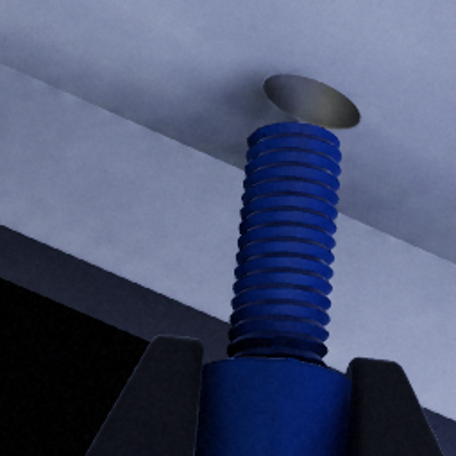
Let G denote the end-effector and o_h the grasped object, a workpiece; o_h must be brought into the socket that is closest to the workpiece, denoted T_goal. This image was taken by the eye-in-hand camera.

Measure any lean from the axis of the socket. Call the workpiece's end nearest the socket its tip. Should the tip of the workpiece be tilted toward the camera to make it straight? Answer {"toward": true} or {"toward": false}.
{"toward": true}
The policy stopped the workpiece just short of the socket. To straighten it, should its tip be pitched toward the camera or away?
Its tip should be pitched toward the camera.
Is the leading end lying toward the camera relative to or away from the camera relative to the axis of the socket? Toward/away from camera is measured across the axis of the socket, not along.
Toward
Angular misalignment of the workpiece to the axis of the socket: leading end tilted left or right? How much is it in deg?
Left, 16 deg
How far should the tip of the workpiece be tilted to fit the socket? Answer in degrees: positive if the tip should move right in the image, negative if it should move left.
+16°
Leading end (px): (295, 142)
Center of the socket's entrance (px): (311, 103)
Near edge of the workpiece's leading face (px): (302, 122)
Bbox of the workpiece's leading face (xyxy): [247, 122, 342, 162]
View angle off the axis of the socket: 65 deg
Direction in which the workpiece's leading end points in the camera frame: [0.09, -0.91, 0.39]
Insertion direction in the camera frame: [0.35, -0.86, 0.36]
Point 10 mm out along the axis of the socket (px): (271, 200)
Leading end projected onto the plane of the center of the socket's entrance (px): (319, 82)
